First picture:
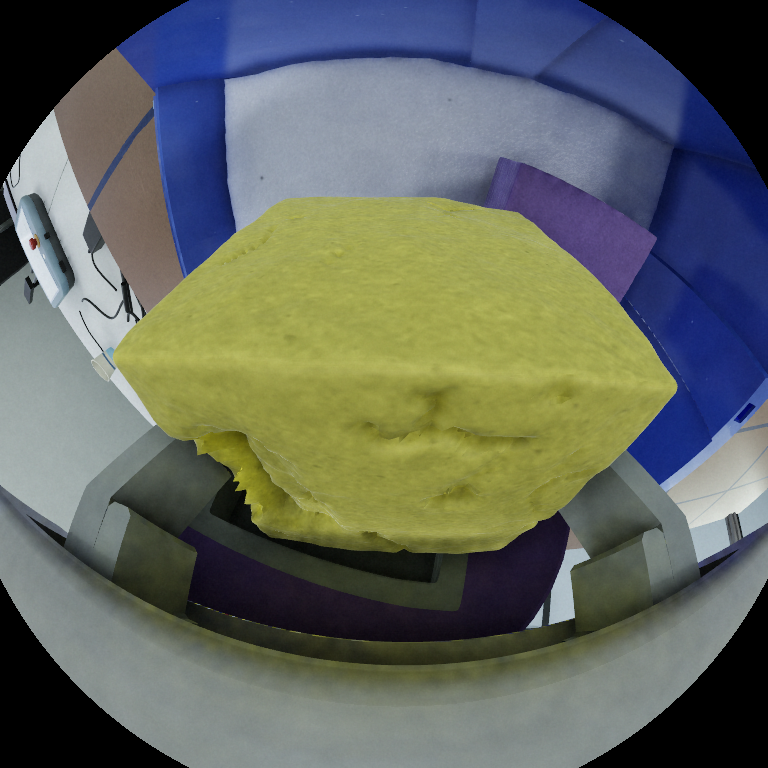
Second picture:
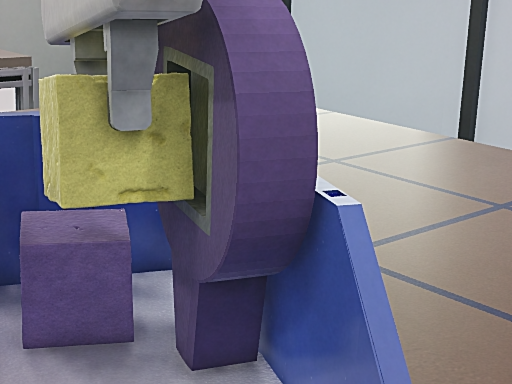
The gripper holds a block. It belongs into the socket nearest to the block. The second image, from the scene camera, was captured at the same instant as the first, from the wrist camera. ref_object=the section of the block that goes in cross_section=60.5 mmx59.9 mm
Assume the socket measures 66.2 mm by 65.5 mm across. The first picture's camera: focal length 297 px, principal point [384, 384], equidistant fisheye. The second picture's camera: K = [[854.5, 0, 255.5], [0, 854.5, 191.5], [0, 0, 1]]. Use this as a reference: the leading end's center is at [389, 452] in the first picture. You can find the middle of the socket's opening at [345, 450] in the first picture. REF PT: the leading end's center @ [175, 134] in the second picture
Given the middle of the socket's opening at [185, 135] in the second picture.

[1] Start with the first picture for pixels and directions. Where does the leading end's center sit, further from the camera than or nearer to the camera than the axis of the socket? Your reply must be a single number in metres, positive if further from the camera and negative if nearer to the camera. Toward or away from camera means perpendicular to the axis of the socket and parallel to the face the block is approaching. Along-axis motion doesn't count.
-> -0.0021
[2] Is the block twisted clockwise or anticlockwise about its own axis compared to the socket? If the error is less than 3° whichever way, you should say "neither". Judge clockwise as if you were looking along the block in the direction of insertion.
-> anticlockwise
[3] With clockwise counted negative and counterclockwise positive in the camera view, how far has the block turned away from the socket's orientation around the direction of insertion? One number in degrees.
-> +10°
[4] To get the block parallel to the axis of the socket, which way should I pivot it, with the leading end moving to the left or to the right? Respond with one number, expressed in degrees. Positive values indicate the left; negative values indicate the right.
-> 0
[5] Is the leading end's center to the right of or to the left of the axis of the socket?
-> right
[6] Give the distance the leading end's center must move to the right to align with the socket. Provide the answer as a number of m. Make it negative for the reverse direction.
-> -0.0129
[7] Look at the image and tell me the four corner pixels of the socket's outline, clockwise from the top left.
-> [294, 360], [462, 391], [437, 585], [206, 513]
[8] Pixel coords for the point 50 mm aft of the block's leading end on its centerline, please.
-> [401, 297]
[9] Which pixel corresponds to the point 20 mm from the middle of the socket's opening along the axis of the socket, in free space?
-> [339, 408]
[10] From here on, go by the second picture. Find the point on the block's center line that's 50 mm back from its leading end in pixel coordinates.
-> [74, 138]
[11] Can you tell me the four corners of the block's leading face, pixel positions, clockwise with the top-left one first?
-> [157, 75], [190, 72], [195, 200], [161, 188]
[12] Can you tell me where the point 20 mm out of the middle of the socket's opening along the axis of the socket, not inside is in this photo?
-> [145, 138]
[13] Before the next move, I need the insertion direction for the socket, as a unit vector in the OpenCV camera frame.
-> [0.93, -0.07, 0.37]
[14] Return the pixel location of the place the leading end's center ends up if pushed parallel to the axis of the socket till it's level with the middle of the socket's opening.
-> [177, 134]
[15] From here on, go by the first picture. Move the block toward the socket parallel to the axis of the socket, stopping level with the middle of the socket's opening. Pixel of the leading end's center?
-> [389, 454]
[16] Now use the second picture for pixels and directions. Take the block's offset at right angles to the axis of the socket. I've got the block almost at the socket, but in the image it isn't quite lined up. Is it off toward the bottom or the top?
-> top
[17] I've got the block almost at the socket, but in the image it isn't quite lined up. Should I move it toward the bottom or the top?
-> bottom
